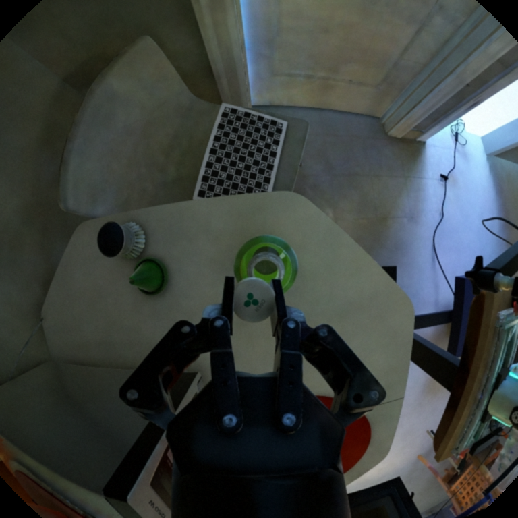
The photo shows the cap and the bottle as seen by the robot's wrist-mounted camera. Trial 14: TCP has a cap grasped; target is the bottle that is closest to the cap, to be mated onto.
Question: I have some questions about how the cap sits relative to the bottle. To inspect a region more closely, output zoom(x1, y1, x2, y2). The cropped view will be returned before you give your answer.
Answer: zoom(190, 210, 320, 340)
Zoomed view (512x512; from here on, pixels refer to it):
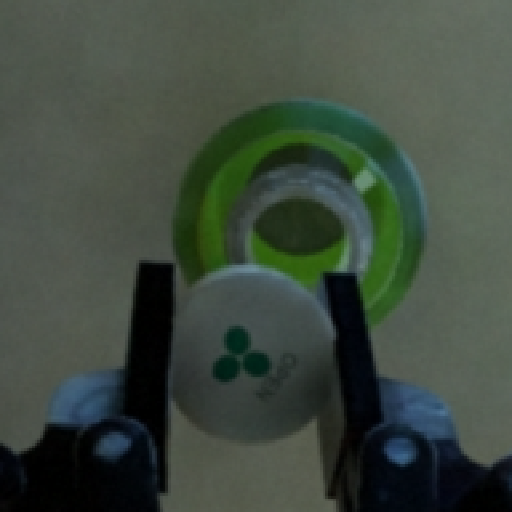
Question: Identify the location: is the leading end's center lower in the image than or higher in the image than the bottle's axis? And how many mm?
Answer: Lower, 16.5 mm
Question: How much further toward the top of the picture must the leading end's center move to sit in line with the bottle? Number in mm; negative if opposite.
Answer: 16.5
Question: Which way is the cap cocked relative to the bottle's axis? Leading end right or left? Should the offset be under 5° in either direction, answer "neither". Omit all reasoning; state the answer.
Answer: Left
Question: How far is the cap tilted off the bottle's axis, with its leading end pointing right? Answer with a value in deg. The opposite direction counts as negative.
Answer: -7
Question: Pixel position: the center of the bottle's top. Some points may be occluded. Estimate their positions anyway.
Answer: (298, 249)
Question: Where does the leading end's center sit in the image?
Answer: (245, 344)
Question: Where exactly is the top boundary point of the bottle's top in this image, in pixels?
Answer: (298, 185)
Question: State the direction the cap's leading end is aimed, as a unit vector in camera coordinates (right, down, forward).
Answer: [-0.09, 0.00, 1.00]
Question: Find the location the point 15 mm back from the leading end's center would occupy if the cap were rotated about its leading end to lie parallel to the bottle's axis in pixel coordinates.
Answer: (240, 362)
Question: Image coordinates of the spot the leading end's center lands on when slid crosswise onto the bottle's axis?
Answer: (297, 256)
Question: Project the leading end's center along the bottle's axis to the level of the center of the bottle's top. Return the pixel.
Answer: (249, 332)
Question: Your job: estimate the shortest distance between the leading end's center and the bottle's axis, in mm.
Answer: 19.0 mm
